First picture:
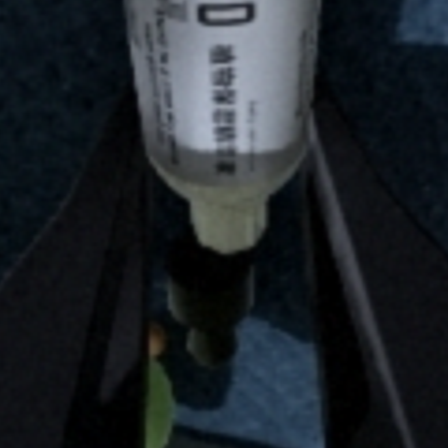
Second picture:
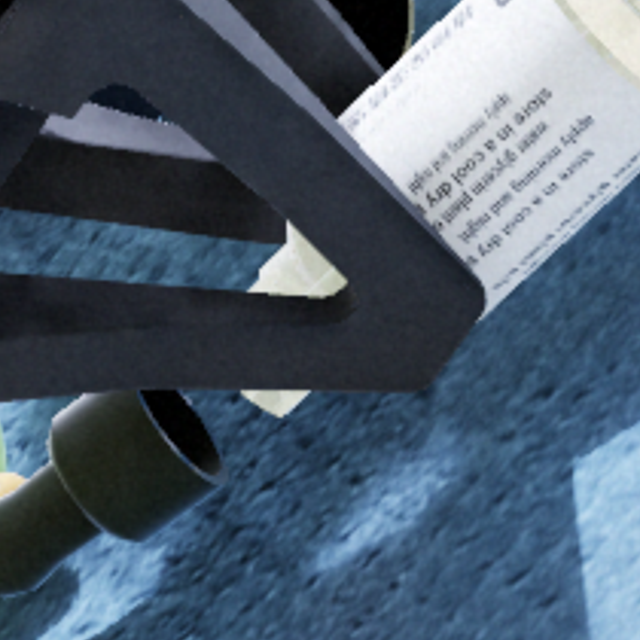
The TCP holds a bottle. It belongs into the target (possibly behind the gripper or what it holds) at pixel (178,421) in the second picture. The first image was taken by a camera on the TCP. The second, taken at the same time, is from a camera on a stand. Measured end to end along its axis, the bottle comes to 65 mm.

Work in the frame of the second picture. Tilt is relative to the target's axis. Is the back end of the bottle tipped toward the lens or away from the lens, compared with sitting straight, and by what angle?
Toward the lens, 4°
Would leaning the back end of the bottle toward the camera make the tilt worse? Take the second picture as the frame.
Yes
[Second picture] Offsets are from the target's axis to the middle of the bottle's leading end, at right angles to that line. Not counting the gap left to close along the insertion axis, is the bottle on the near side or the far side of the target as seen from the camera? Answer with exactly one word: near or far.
near
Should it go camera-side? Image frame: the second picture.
No.
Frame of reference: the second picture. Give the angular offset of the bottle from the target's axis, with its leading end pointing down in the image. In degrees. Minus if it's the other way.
+6
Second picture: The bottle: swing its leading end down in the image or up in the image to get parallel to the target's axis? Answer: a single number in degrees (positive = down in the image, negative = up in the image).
-6
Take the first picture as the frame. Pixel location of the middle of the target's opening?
[208, 260]
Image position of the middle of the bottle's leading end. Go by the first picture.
[229, 225]
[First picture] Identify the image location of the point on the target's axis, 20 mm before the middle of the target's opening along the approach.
[203, 183]
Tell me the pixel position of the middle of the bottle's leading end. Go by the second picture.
[247, 371]
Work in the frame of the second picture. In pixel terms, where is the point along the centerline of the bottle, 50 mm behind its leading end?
[556, 80]
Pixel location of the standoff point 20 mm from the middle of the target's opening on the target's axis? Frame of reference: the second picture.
[313, 321]
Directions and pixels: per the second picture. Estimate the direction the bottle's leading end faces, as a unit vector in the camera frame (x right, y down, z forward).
[-0.68, 0.65, 0.35]
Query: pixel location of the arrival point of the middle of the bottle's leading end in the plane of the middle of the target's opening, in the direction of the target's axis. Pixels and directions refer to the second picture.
[169, 429]
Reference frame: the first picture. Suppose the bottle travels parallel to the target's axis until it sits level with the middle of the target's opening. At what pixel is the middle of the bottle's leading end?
[230, 268]
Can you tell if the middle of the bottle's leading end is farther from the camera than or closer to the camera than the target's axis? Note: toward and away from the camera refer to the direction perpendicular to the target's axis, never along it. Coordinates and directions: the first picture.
closer
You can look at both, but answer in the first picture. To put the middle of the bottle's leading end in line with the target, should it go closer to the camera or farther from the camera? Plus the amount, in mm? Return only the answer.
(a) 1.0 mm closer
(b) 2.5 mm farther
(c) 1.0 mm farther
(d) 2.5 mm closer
b
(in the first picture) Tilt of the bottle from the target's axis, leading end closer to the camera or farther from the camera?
farther
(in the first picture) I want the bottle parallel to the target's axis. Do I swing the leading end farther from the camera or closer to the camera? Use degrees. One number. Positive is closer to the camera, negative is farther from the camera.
+7
